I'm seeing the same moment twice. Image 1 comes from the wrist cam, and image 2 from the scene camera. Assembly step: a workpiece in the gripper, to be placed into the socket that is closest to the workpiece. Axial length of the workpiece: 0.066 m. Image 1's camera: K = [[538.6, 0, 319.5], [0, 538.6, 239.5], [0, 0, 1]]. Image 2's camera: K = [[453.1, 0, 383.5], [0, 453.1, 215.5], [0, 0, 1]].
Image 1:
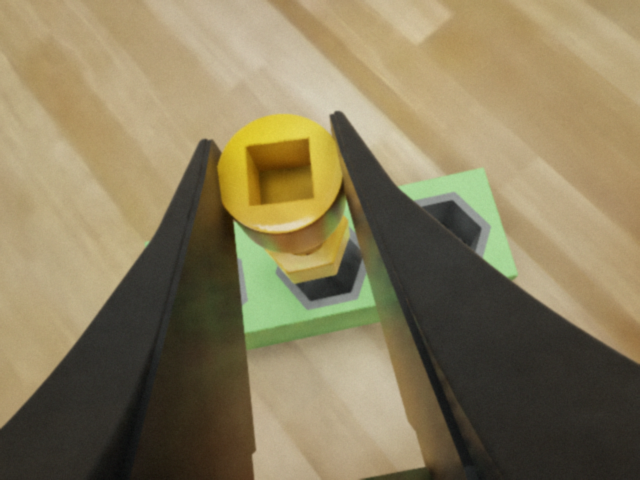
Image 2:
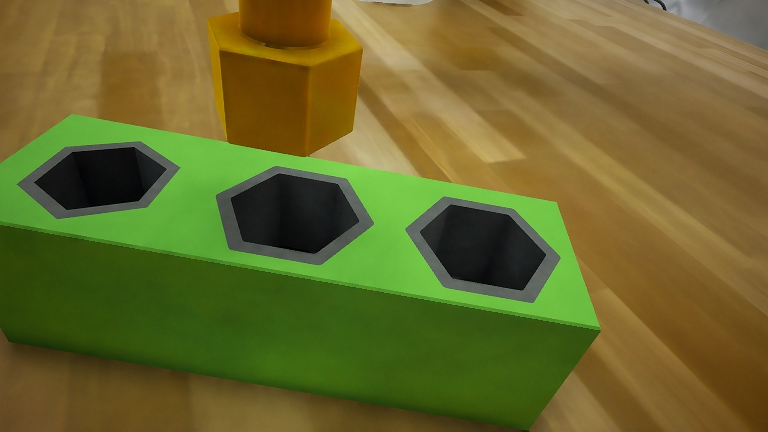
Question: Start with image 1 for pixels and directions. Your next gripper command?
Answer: Swing the workpiece's top 2° further from the camera, pivoting on its bottom. Shift the workpiece 3.0 mm to the right and 1.8 mm nearer to the camera. Then slide it straight in.
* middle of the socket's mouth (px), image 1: (323, 262)
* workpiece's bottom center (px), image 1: (308, 244)
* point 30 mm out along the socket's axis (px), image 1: (316, 239)
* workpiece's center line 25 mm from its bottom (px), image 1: (300, 223)
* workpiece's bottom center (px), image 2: (284, 119)
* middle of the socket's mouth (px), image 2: (295, 209)
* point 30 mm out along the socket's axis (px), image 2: (299, 90)
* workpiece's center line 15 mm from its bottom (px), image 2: (285, 48)
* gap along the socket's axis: 22.4 mm
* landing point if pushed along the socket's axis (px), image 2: (283, 203)
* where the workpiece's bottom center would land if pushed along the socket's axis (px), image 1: (314, 261)
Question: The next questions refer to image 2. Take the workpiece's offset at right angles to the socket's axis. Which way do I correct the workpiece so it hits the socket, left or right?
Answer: right
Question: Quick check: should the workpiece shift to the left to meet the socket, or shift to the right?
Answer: It should shift to the right.
